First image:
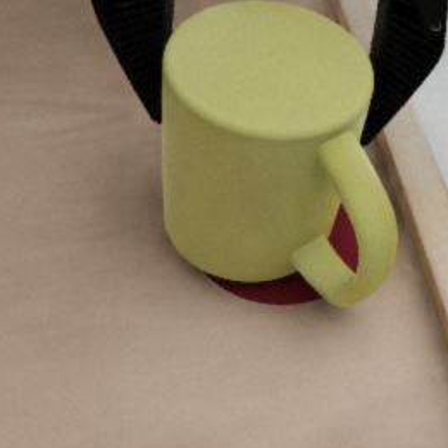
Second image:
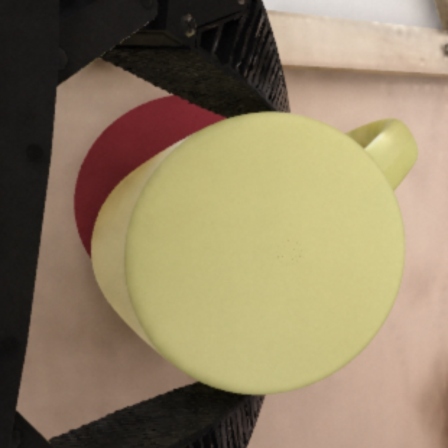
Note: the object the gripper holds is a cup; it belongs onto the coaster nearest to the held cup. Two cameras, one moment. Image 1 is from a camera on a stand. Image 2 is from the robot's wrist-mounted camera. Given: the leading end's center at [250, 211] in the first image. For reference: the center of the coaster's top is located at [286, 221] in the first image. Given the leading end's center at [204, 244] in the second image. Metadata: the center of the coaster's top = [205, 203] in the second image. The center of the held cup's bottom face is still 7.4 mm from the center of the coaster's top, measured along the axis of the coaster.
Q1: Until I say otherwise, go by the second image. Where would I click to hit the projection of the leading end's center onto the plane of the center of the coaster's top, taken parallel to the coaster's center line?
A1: [200, 242]
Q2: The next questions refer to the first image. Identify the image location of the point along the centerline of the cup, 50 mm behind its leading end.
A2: [260, 139]
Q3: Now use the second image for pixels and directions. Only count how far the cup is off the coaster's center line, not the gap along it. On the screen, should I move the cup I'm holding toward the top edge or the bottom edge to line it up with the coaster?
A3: top
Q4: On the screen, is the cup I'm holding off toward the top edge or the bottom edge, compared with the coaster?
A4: bottom
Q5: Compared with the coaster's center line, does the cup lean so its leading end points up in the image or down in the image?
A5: Down
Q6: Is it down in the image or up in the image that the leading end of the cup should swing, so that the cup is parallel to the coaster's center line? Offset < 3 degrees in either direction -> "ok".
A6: Up
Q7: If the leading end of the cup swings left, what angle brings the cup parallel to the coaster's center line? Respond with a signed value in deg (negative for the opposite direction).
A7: -2.4
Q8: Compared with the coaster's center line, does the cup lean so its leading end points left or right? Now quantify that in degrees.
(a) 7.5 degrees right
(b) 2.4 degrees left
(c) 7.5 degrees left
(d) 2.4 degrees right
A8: b
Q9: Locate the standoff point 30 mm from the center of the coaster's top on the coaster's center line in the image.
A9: [222, 209]
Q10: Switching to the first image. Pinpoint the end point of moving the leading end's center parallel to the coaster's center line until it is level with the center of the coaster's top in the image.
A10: [251, 220]
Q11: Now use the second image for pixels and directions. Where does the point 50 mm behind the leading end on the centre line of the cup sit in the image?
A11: [240, 249]
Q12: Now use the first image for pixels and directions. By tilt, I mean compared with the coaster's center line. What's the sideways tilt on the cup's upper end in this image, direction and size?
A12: Right, 6.6°
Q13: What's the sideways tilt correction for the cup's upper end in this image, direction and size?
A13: Left, 6.6°
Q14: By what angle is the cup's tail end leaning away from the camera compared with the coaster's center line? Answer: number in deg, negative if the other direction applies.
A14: -2.0
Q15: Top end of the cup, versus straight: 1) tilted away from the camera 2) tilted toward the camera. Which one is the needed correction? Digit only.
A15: 1
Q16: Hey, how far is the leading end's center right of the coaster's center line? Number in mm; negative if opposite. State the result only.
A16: -17
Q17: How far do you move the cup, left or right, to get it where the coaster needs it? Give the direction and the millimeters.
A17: 17 mm right
